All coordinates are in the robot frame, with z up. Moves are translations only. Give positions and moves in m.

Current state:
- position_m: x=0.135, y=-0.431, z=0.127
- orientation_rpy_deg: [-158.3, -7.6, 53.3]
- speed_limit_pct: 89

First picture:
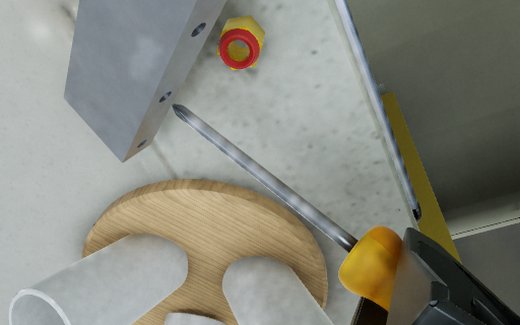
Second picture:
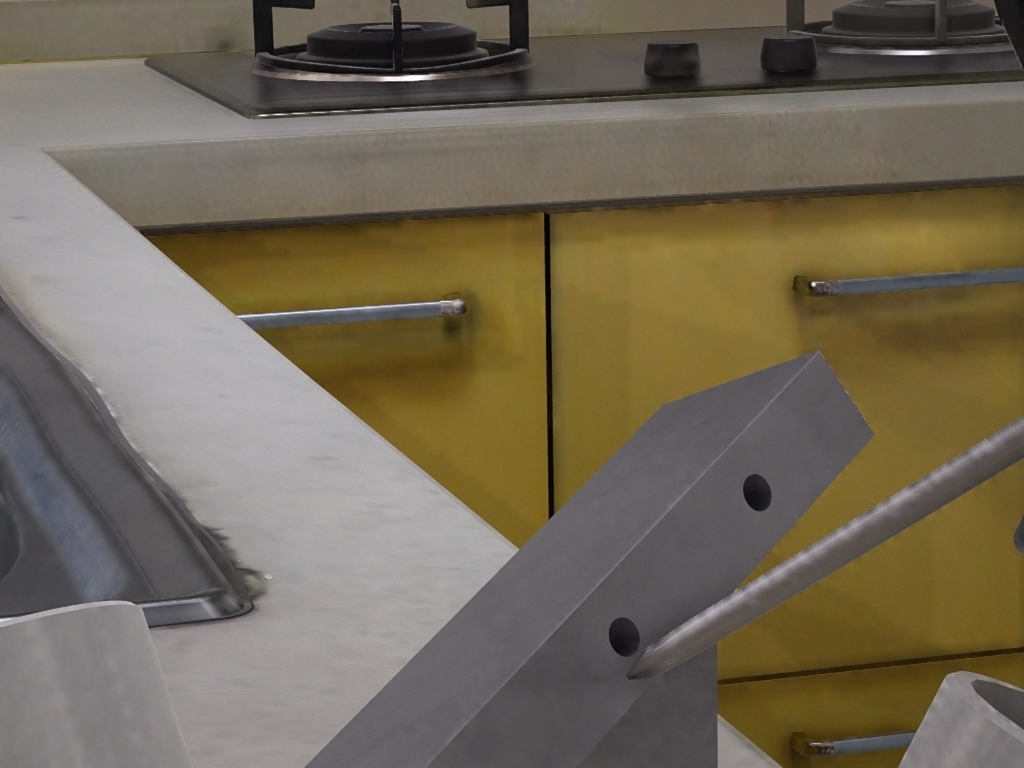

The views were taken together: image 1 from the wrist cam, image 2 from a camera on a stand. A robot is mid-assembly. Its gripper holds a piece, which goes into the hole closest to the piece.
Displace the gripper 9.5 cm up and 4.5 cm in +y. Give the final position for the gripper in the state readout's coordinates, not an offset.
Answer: x=0.135, y=-0.386, z=0.222
